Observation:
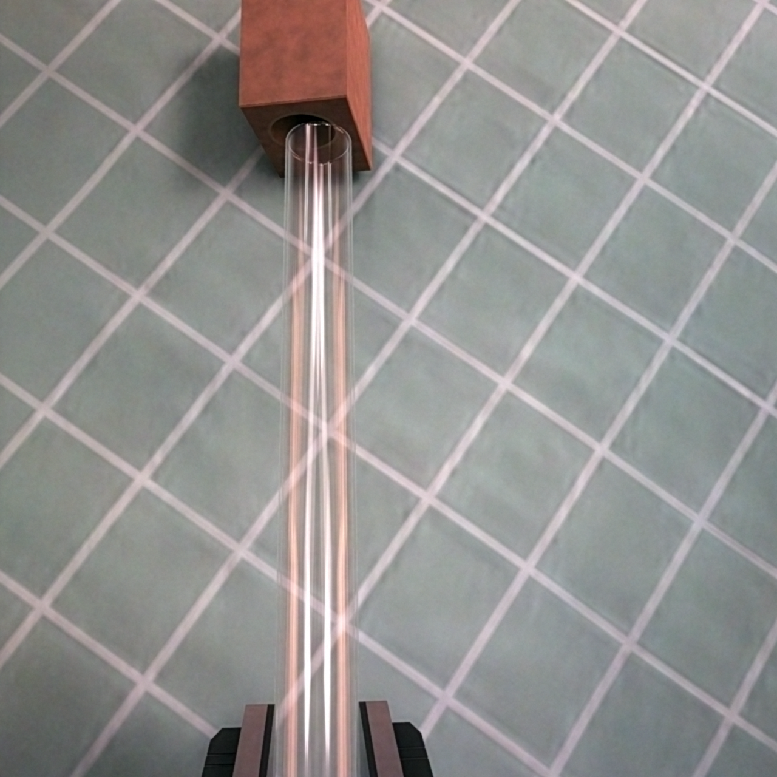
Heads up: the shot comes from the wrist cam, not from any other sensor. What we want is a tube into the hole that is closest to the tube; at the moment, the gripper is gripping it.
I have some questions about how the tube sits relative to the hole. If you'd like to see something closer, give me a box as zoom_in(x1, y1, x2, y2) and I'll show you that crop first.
zoom_in(130, 0, 590, 460)
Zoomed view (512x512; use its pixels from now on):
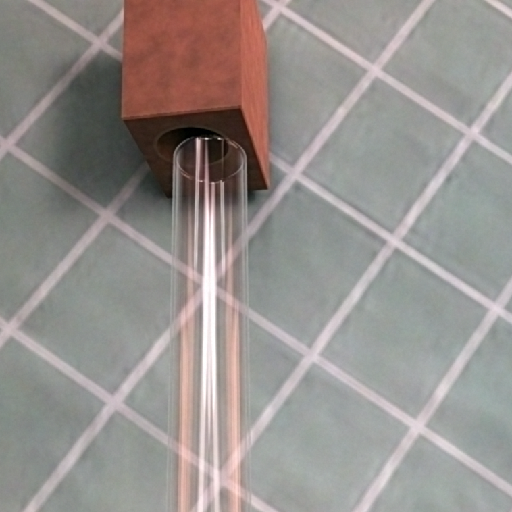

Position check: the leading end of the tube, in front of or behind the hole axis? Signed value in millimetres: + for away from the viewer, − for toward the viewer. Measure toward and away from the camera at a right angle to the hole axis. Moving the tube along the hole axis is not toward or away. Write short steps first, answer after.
Leading end at (210, 158), hole at (192, 146)
Gap along the axis ≈ 10.5 mm
Pushed straight in, it lands at (210, 123)
Its miss has a component of 23.9 px toward the viewer
Scale that way ≈ 1.92 px/mm
Offset = 23.9 / 1.92 = 12.4 mm
So: -12.4

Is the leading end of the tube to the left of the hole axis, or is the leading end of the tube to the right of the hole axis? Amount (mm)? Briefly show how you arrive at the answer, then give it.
Leading end at (210, 158), hole at (192, 146)
Gap along the axis ≈ 10.5 mm
Pushed straight in, it lands at (210, 123)
Its miss has a component of 17.0 px to the right
Scale that way ≈ 3.57 px/mm
Offset = 17.0 / 3.57 = 4.8 mm
So: Right, 4.8 mm

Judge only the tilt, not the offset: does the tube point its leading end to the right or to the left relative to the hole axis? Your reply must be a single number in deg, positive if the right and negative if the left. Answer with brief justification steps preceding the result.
Leading end at (210, 158)
50 mm back along its center line: (209, 320)
If it were straight, that would be at (210, 332)
The difference has a component of 1.0 px to the left
At about 3.91 px/mm, that's 1.0 / 3.91 = 0.3 mm
Its back end leans asin(0.3 / 50) = 0° that way
So: 0

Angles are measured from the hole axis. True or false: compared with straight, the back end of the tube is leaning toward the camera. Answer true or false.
true

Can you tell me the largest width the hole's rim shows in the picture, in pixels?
72 px

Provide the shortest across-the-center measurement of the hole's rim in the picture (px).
38 px

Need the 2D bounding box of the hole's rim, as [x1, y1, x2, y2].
[156, 127, 228, 165]

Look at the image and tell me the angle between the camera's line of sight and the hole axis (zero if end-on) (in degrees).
60 degrees

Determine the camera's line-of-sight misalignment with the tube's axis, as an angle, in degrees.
52 degrees
